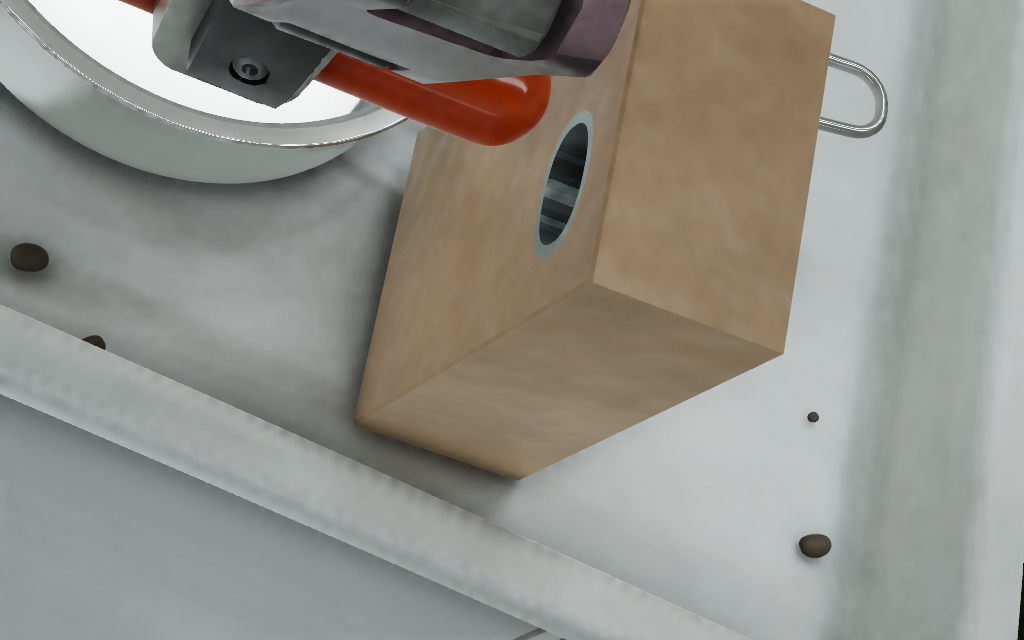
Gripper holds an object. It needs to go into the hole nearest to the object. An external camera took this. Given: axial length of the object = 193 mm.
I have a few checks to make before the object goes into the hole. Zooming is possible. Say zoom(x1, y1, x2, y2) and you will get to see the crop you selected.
zoom(340, 0, 760, 420)
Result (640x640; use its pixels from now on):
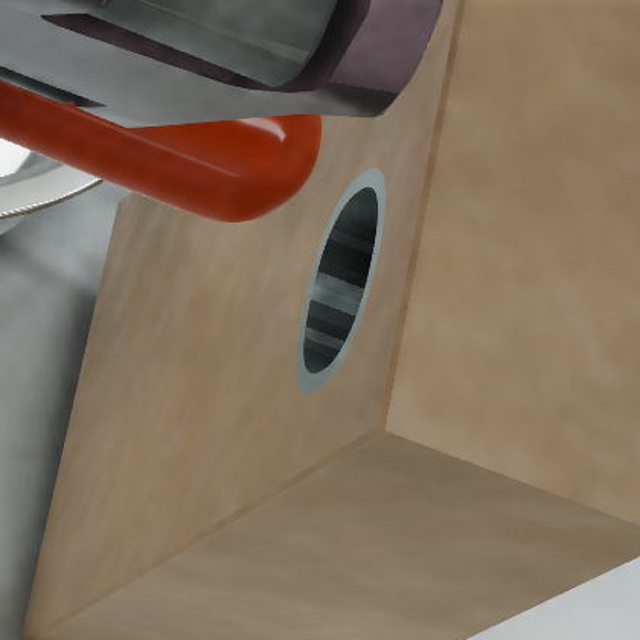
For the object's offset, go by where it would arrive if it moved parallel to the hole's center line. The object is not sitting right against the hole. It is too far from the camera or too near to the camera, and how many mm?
Too near to the camera, by 6 mm.
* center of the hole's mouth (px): [340, 280]
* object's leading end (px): [312, 158]
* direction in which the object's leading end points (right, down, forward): [0.89, 0.31, 0.34]
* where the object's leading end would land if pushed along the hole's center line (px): [398, 192]
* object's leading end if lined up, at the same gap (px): [256, 247]
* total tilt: 1 degree
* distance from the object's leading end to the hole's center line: 11 mm
